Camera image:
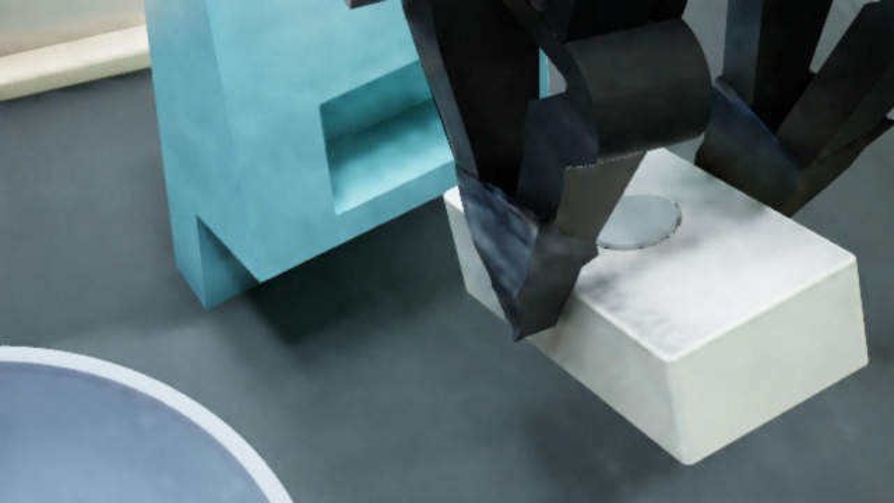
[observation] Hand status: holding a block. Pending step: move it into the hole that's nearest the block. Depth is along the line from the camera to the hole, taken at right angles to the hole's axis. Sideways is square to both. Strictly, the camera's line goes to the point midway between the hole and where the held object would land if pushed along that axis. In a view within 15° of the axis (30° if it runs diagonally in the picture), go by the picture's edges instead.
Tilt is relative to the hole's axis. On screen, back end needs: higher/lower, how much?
Lower, 4°

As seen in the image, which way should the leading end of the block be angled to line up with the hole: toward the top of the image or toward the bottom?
top

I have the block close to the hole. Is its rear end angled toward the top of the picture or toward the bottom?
Top

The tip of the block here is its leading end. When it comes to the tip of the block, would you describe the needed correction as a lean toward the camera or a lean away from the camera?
Toward

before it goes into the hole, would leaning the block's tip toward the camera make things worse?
no

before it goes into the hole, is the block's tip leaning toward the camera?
no

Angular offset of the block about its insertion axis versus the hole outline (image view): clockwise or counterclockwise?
counterclockwise

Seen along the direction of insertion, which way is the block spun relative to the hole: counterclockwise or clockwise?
It's spun counterclockwise.

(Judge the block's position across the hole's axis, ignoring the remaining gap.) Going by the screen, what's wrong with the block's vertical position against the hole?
It's high

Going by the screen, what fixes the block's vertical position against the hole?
Bring it lower

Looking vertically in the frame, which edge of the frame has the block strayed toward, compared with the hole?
The top edge

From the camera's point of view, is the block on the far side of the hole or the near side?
The far side
